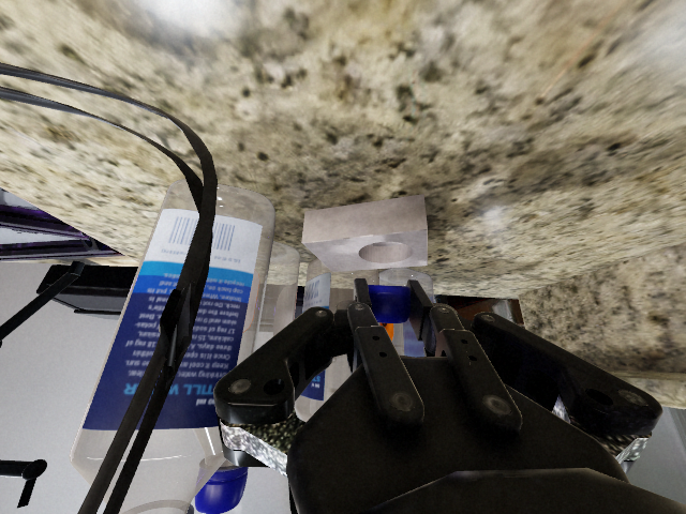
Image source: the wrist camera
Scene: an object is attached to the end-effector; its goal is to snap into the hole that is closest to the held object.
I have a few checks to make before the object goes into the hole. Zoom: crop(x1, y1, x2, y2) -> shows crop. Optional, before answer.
crop(330, 220, 460, 350)
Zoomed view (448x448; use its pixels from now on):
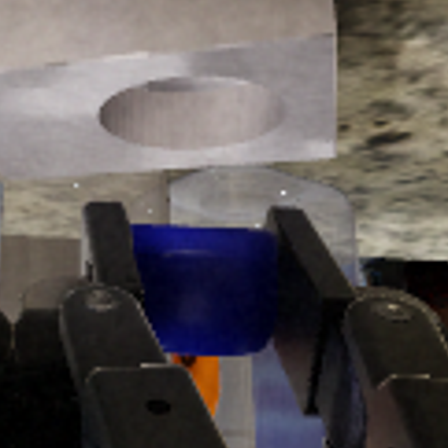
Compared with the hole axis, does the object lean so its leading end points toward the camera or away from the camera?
toward
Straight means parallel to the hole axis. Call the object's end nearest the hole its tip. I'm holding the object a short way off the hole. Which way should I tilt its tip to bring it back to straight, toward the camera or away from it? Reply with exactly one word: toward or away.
away
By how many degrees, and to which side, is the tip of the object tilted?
3° to the right
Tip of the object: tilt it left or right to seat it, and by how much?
Left by 3°
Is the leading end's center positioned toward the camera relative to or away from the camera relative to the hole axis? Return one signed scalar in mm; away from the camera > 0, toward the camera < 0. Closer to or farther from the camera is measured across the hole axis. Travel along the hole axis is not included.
1.9
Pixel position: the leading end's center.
(194, 225)
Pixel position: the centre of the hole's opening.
(190, 116)
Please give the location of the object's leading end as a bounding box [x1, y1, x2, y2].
[114, 222, 277, 229]
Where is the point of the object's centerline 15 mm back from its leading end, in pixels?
(192, 306)
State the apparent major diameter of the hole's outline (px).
189
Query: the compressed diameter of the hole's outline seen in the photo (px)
73
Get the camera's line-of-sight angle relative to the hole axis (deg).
67
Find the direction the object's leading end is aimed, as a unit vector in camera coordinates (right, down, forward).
[0.04, -0.99, 0.10]
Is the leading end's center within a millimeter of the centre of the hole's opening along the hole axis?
no
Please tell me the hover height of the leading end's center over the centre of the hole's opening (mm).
21.8
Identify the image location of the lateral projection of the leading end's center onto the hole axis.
(193, 223)
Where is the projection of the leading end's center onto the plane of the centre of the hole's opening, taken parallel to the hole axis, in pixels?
(191, 120)
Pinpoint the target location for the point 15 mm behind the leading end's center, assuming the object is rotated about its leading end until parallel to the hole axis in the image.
(196, 305)
